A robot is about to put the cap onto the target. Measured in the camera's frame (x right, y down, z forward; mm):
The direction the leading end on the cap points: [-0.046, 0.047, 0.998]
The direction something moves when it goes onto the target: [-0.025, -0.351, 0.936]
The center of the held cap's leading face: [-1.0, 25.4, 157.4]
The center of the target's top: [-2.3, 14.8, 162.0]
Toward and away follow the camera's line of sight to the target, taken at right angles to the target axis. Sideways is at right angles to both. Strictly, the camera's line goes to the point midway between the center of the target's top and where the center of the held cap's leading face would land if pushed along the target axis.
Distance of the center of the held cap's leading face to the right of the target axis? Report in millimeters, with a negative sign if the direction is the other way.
0.9

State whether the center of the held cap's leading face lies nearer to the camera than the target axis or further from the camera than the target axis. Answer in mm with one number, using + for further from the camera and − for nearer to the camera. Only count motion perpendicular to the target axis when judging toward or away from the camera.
8.3

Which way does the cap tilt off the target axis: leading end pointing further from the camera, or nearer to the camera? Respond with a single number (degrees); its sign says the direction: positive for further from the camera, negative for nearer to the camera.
23

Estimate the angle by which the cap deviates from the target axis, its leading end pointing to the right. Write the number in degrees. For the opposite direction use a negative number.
-2
